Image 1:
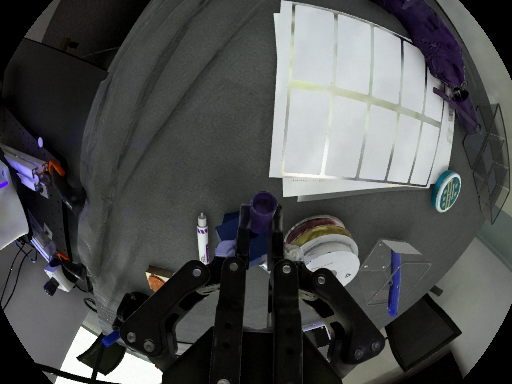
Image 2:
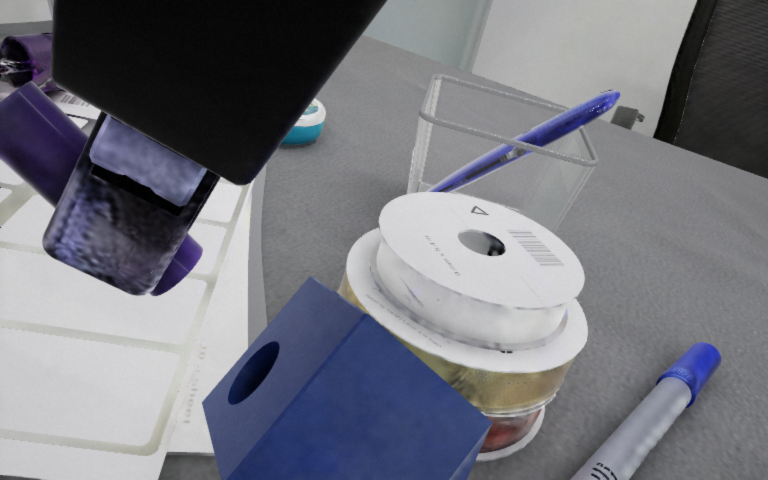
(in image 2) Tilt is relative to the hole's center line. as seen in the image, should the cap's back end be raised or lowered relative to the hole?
it should be lowered.
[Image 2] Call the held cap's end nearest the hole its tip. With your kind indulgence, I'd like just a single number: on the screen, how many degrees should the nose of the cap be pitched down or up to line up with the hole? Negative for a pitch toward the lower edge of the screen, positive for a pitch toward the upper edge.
+5°
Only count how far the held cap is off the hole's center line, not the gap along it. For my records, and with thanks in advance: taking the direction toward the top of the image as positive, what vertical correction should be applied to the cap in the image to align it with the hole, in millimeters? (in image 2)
-7.1 mm
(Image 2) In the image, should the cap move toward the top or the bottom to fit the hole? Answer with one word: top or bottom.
bottom
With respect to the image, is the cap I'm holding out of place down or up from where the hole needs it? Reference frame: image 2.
up
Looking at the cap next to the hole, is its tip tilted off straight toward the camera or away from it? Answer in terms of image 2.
Its tip is tilted off away from the camera.
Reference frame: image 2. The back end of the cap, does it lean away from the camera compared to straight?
No
